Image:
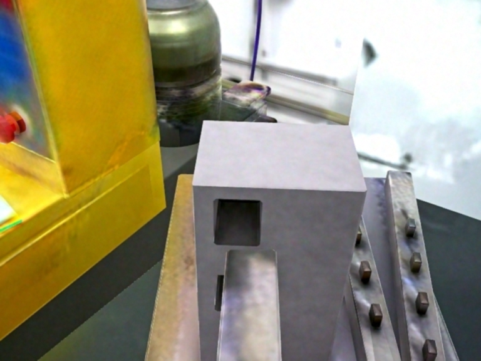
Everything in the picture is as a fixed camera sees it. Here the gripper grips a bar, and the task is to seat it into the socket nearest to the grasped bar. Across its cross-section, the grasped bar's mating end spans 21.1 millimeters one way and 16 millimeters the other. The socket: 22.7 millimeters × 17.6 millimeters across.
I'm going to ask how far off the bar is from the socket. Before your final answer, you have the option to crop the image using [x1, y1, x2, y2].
[140, 131, 370, 361]
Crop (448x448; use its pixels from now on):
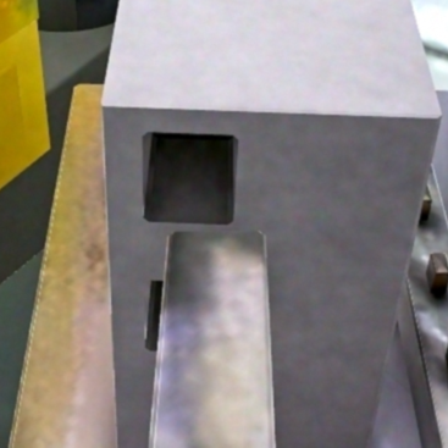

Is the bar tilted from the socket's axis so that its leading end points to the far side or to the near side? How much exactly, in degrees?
far side, 7°

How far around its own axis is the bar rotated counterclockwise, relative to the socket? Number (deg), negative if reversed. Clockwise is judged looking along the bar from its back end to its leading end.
4

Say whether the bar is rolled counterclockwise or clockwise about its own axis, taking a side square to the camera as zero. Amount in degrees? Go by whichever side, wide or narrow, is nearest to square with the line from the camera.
counterclockwise, 2°

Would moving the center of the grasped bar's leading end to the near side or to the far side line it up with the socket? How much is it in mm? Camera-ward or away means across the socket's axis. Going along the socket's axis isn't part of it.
far side, 0.5 mm

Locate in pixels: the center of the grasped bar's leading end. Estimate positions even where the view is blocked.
[218, 276]

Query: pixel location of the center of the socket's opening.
[189, 180]

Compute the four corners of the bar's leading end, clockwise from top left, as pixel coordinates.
[167, 227], [265, 226], [265, 323], [174, 323]

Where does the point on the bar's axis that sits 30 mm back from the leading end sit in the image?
[215, 416]

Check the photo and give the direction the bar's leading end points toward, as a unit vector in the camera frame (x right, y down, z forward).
[0.03, -0.50, 0.86]

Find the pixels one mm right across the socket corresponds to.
5.3

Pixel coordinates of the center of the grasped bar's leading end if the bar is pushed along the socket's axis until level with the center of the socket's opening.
[219, 179]

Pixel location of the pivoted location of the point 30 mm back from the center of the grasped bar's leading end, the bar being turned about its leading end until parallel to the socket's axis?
[215, 431]

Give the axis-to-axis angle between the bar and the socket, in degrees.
7°
